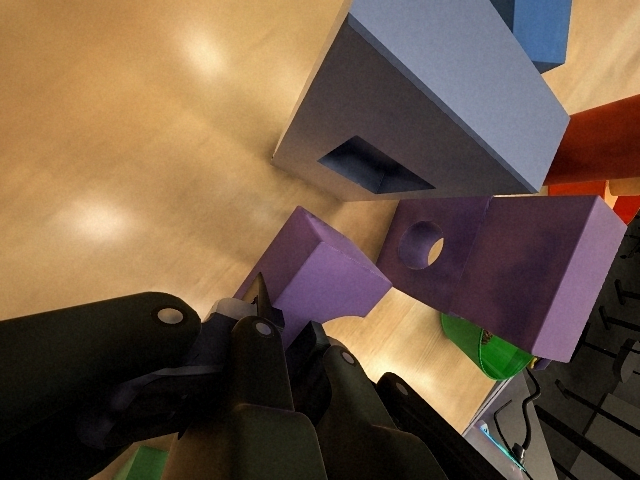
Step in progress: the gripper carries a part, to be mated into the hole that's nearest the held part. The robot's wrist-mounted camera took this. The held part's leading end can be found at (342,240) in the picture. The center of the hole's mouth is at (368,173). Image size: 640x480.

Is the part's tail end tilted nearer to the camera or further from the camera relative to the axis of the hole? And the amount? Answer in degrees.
further, 9 degrees

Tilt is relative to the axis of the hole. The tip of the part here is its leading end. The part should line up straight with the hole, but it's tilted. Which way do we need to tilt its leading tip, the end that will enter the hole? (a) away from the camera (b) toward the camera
a

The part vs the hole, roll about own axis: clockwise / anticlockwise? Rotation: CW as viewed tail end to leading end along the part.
clockwise

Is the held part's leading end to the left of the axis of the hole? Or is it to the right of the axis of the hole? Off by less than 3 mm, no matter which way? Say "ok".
ok

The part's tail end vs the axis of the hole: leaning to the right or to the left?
left

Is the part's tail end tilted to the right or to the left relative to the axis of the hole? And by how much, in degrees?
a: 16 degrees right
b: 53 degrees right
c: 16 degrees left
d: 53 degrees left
c

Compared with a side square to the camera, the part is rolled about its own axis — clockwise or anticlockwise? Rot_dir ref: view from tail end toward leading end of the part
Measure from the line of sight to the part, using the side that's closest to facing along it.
clockwise

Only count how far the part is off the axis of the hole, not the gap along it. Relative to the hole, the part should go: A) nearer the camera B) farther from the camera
B
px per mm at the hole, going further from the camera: 0.9
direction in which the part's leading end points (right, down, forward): [0.60, -0.78, -0.19]
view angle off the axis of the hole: 69 degrees
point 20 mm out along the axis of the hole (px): (351,216)
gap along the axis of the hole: 31.4 mm
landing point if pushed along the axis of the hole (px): (370,170)
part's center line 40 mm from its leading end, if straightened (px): (307,327)
